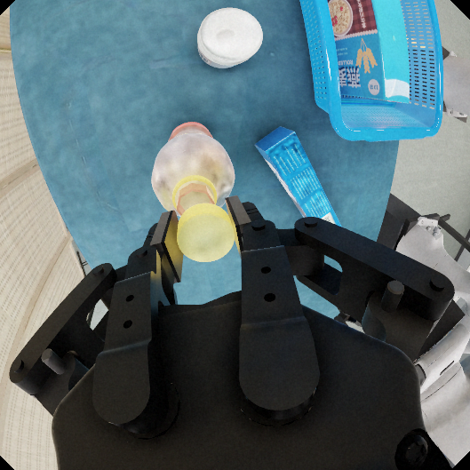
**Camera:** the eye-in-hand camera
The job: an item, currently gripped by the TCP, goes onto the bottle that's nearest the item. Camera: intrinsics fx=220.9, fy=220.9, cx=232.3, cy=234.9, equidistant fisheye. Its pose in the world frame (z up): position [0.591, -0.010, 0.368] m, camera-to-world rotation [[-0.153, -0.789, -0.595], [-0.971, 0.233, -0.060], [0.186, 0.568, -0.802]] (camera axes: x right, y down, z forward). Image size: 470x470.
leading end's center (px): (204, 226)
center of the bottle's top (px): (195, 206)
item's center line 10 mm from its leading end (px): (205, 236)
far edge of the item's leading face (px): (207, 248)
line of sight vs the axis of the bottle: 27°
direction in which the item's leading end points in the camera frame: [-0.17, -0.52, 0.84]
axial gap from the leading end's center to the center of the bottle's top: 19 mm
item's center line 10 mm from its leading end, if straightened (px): (206, 237)
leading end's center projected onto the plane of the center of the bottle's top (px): (202, 210)
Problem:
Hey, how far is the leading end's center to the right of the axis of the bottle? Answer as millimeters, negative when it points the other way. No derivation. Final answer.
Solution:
4
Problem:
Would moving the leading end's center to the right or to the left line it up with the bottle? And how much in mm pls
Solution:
4 mm left
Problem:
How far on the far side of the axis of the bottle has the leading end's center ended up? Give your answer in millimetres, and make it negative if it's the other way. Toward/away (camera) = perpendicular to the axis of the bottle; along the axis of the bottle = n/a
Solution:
3
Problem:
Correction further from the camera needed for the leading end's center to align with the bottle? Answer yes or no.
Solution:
no
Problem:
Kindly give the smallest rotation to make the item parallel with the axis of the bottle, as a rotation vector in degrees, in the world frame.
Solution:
[1, -3, 0]
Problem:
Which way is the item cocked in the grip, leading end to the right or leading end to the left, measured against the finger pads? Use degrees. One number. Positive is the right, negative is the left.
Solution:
-1
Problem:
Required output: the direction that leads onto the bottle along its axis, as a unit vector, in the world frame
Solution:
[0.00, 0.00, -1.00]
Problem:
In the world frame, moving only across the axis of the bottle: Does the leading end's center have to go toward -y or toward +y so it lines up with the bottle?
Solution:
+y
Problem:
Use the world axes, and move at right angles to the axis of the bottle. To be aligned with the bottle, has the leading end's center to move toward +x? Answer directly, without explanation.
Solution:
yes
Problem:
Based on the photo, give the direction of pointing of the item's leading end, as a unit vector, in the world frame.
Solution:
[-0.06, -0.01, -1.00]
